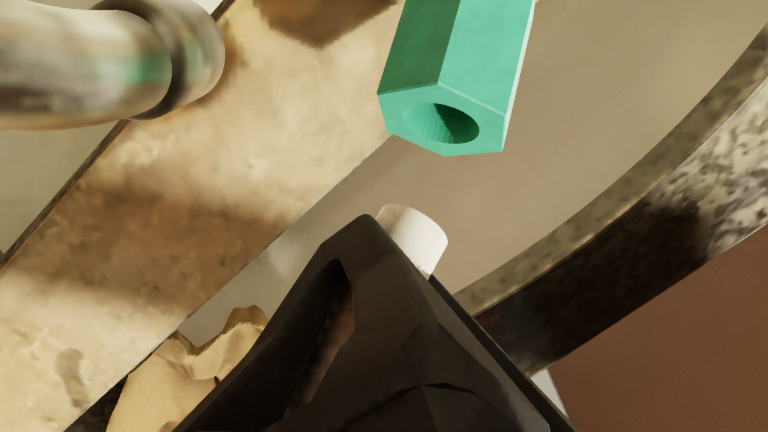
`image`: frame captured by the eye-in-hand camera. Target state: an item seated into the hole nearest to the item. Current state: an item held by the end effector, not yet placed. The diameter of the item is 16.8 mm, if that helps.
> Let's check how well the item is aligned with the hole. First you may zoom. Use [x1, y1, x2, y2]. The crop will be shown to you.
[220, 32, 620, 432]
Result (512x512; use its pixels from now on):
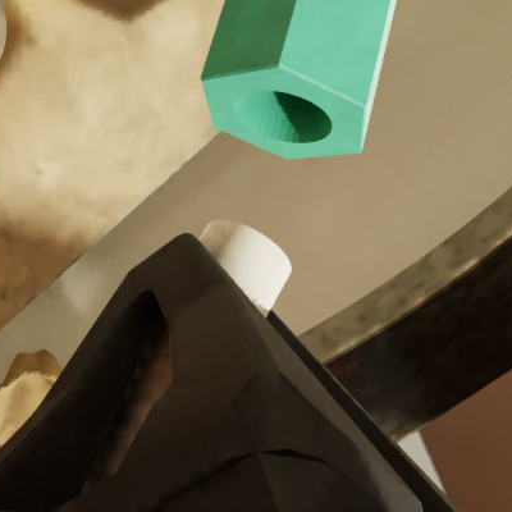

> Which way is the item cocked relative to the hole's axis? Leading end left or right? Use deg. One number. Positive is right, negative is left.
14

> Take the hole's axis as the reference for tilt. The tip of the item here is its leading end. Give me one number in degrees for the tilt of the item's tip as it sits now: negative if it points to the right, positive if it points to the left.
-14°

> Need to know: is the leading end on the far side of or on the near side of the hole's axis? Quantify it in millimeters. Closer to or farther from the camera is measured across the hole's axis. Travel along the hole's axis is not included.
near side, 0.2 mm

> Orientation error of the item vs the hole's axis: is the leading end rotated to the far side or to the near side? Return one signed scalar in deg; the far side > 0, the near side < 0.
6

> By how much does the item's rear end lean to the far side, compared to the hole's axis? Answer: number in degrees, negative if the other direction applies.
-6
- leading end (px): (248, 249)
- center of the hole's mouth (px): (283, 118)
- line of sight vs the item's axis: 66°
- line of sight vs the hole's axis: 62°
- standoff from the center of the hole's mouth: 27.0 mm
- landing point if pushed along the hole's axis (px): (284, 118)
